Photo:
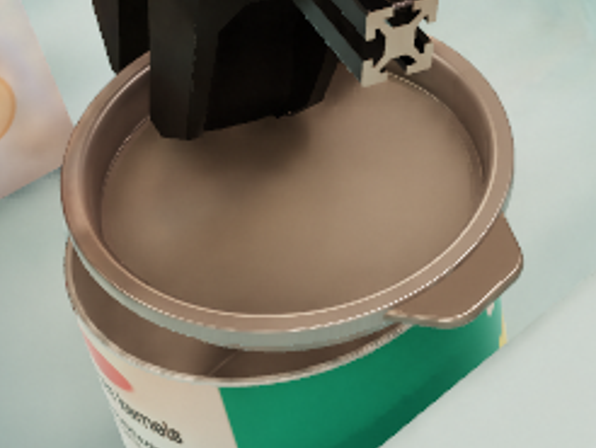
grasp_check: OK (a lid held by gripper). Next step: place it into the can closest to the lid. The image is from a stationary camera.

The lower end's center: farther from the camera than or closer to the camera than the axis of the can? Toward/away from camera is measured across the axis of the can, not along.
Closer

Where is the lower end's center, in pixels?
(292, 197)

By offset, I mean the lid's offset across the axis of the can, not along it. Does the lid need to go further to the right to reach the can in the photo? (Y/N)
N

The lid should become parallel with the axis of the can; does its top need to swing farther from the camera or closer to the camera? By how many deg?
Farther, 4°

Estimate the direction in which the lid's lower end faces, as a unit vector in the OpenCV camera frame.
[0.05, 0.76, 0.64]

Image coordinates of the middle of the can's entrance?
(272, 218)

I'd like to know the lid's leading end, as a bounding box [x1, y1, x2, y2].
[99, 66, 488, 353]

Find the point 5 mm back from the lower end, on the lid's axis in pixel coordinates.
(289, 172)

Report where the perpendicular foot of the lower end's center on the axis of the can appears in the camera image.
(267, 199)

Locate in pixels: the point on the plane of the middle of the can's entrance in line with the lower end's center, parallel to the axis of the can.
(297, 216)

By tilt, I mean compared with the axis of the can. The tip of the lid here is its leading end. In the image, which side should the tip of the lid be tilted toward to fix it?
Right

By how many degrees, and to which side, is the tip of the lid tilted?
5° to the left

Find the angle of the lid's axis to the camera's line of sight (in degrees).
44°
